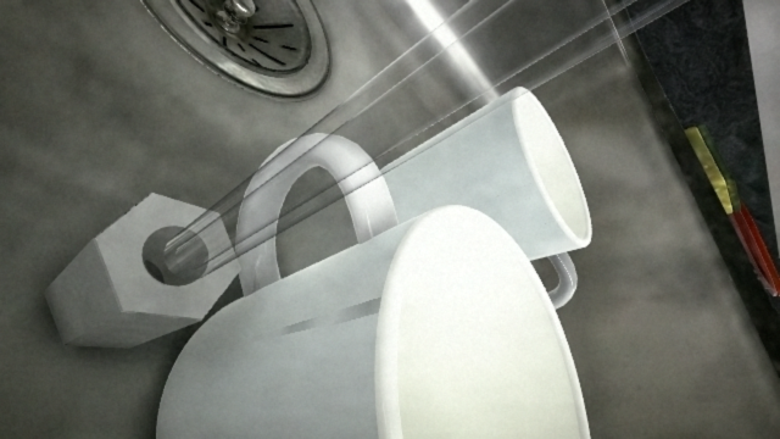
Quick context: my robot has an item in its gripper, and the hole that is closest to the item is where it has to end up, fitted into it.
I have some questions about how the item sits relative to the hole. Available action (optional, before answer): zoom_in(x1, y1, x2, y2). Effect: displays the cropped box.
zoom_in(80, 100, 290, 310)
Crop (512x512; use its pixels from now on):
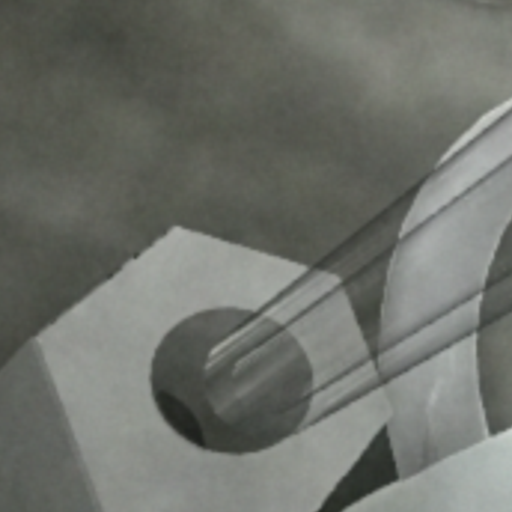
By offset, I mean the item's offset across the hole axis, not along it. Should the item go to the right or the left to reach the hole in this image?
The left
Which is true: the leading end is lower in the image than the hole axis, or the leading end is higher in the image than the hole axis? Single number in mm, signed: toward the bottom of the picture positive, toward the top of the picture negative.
0.1
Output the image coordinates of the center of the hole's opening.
(236, 379)
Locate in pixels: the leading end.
(269, 380)
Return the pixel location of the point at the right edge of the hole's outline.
(311, 400)
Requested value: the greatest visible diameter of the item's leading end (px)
126
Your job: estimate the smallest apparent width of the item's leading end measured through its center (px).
113
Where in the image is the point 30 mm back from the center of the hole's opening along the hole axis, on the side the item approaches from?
(422, 255)
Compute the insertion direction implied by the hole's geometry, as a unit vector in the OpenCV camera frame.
[-0.74, 0.33, 0.59]
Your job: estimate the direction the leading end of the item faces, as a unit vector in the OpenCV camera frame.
[-0.73, 0.34, 0.59]
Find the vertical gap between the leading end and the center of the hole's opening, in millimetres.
2.0
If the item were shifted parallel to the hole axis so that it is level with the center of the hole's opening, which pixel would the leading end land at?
(259, 387)
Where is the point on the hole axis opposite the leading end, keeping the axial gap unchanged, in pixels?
(246, 372)
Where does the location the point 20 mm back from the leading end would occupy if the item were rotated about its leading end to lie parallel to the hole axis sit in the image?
(388, 305)
